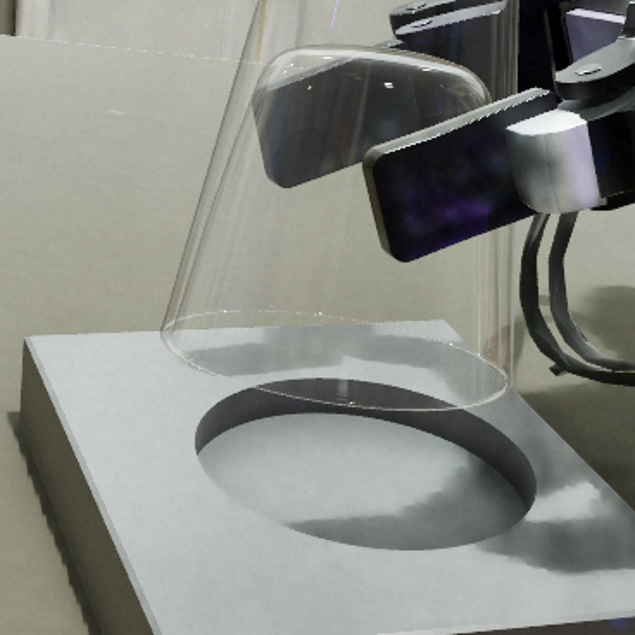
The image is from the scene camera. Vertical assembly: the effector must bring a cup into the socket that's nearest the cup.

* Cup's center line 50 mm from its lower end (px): (369, 125)
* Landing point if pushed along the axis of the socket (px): (316, 471)
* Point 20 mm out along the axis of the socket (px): (376, 378)
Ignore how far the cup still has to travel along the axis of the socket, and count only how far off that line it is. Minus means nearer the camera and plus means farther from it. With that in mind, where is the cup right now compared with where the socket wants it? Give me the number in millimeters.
-11.1 mm
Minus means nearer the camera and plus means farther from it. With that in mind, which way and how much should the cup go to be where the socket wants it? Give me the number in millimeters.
+11.1 mm
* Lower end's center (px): (333, 356)
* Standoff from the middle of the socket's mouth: 29.1 mm
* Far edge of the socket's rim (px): (373, 382)
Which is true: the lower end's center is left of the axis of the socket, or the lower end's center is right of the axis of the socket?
Left
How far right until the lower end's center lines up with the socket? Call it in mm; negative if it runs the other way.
10.1
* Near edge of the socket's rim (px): (352, 545)
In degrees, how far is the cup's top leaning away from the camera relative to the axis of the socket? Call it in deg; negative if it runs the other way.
11
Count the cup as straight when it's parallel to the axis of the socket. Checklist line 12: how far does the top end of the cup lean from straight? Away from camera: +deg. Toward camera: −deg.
11°
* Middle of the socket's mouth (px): (363, 455)
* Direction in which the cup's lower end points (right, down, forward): [-0.11, 0.95, 0.28]
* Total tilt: 11 degrees
